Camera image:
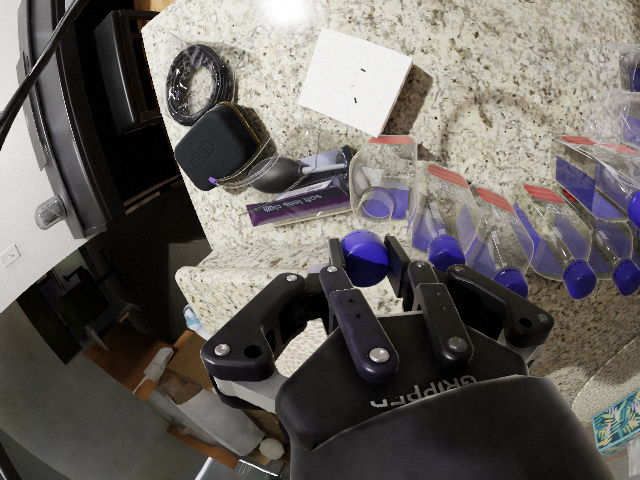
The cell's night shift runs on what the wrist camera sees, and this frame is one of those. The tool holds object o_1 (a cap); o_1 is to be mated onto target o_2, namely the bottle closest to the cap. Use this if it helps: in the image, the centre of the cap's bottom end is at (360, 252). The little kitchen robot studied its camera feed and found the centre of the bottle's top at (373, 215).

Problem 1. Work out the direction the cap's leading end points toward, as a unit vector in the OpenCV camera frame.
[-0.05, -0.40, 0.92]
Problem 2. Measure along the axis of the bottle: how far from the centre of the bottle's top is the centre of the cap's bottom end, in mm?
36 mm
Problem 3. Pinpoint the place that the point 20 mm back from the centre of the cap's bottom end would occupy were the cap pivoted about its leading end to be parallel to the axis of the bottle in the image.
(353, 271)
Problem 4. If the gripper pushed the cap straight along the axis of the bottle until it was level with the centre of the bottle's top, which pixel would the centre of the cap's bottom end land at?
(370, 226)
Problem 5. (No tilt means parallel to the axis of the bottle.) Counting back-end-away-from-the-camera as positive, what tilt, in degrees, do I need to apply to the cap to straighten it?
14 degrees
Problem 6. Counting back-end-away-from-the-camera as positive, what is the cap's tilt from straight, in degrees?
-14 degrees
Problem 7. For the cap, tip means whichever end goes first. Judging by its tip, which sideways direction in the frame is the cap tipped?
Left
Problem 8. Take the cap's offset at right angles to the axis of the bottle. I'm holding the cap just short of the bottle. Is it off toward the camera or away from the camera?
It's off away from the camera.
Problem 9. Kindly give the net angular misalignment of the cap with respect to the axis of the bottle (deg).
23°
